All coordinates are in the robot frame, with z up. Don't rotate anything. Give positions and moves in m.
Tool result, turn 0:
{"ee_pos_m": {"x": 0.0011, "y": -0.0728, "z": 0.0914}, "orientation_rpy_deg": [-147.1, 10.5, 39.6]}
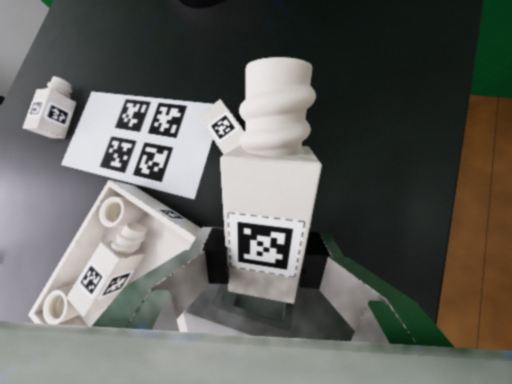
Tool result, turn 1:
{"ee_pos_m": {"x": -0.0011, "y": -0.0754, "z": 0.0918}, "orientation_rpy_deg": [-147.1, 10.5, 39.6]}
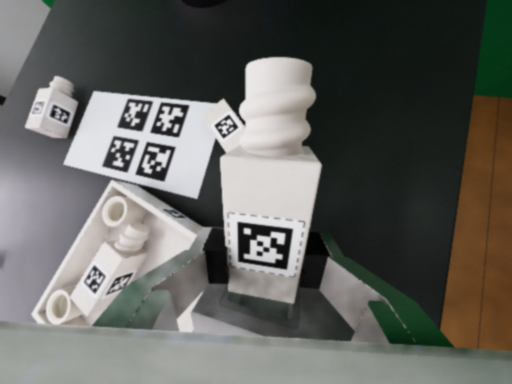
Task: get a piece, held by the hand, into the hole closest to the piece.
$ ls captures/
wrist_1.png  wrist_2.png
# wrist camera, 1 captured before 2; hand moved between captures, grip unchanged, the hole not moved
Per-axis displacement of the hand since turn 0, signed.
{"x": -0.0022, "y": -0.0026, "z": 0.0004}
